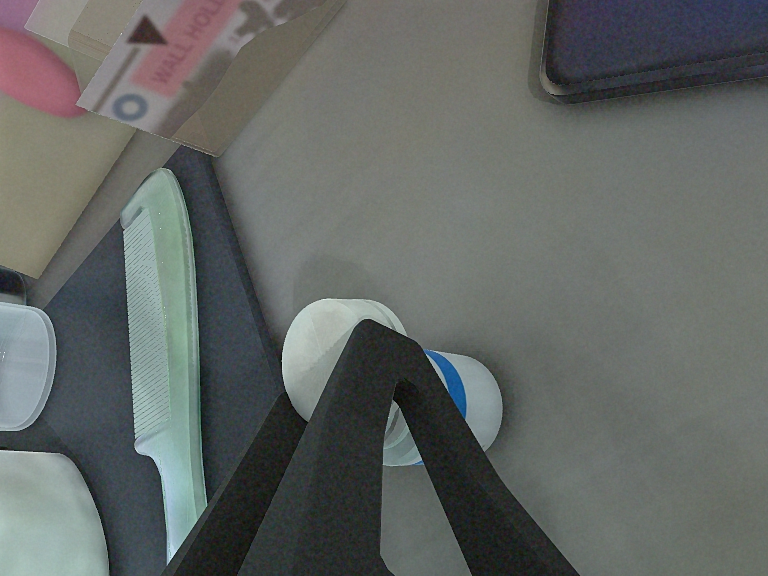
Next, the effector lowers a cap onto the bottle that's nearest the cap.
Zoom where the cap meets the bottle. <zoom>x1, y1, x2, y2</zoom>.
<zoom>250, 230, 520, 500</zoom>
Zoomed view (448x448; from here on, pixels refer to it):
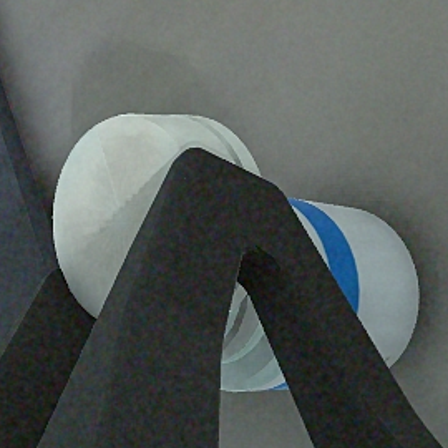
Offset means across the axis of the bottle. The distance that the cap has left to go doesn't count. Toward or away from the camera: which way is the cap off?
Toward the camera
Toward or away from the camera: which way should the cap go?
Away from the camera
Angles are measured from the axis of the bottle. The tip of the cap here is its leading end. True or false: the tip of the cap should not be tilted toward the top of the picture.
True
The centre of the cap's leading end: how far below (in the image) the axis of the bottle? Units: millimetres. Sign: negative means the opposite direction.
-9
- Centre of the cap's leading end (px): (187, 219)
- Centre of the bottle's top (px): (190, 287)
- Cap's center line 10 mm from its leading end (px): (133, 221)
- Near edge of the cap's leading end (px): (268, 224)
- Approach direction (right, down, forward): [0.65, 0.16, 0.75]
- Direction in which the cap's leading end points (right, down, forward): [0.65, 0.06, 0.76]
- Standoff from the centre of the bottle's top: 9 mm
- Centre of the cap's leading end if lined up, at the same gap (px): (144, 285)
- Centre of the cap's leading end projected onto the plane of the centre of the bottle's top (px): (231, 224)
